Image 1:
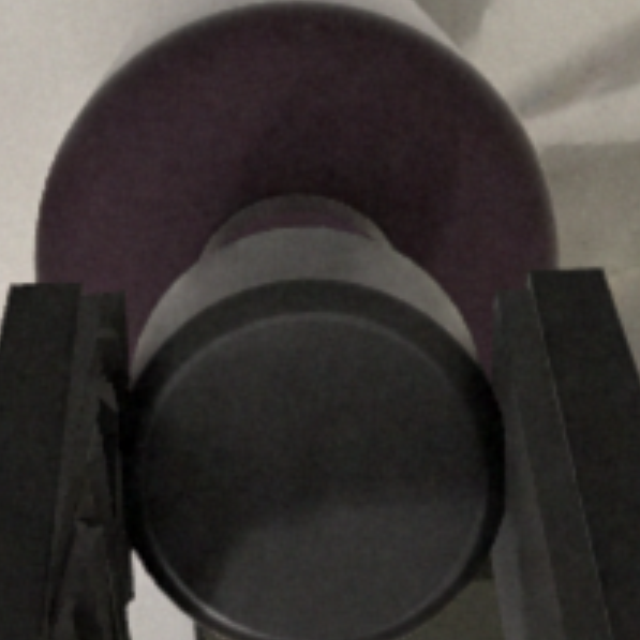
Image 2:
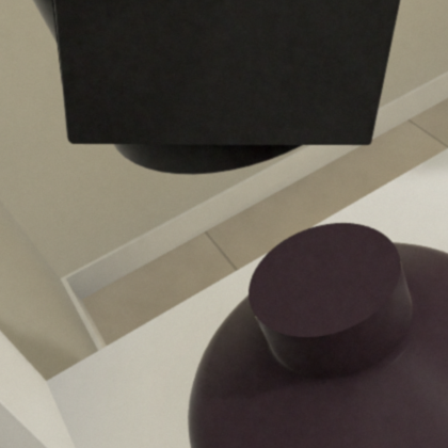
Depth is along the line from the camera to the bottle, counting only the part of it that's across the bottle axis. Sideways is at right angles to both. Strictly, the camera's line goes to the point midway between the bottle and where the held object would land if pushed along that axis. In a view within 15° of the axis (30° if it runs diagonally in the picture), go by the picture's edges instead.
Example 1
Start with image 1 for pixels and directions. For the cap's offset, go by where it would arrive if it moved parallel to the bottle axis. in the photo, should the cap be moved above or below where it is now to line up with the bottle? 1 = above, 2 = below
2
